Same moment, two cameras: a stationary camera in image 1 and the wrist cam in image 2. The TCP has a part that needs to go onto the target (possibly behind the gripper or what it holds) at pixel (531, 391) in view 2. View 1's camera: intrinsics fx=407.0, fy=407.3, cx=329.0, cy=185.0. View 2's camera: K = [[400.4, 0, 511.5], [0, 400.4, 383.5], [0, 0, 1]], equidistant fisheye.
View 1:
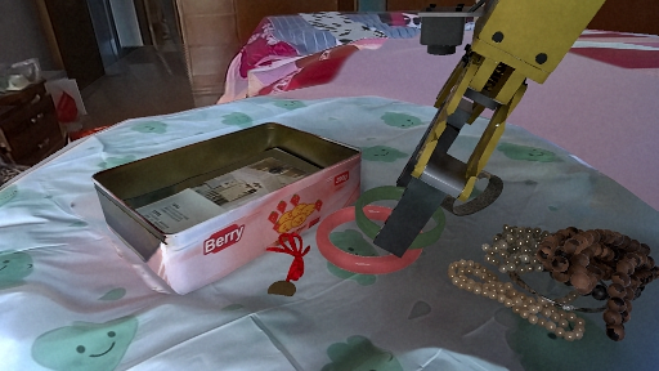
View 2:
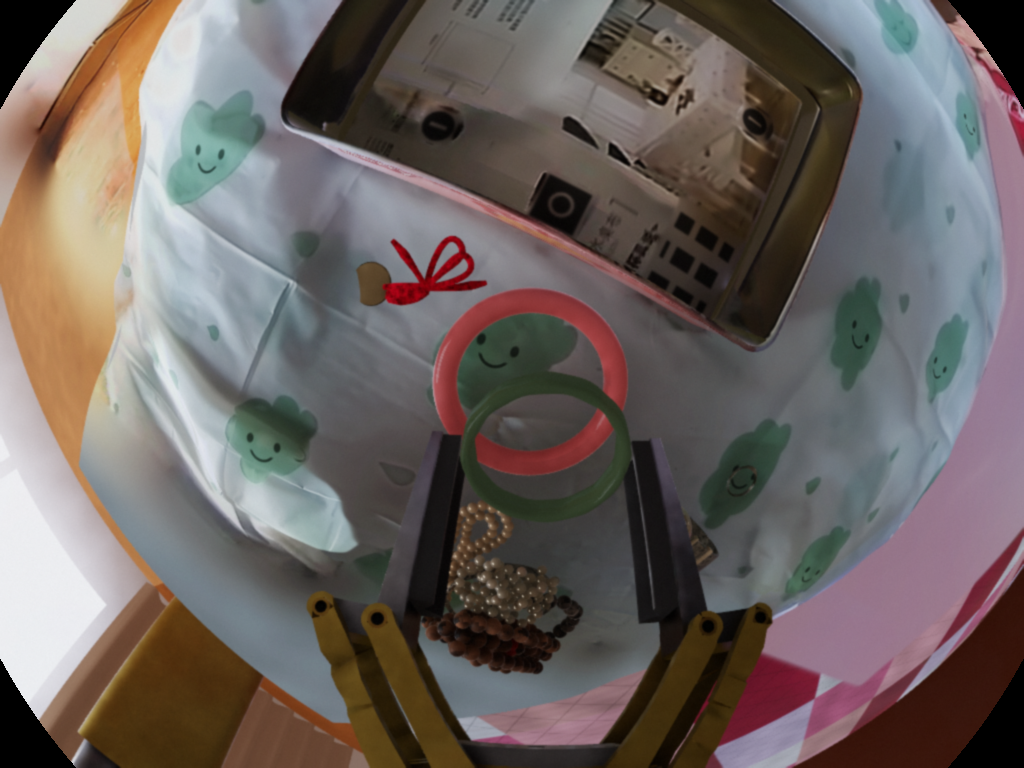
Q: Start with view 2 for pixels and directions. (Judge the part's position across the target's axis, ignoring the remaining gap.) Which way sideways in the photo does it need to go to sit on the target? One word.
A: left
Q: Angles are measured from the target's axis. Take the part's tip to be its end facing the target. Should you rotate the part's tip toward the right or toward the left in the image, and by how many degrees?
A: Toward the left, 3°
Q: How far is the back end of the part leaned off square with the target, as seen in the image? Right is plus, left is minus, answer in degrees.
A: -3°
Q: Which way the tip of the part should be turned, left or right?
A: It should be turned to the left.
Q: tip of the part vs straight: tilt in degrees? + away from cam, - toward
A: -7°
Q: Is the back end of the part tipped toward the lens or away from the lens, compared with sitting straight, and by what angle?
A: Away from the lens, 7°
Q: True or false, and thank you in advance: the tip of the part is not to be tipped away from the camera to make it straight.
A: False
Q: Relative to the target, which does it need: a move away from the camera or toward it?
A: toward
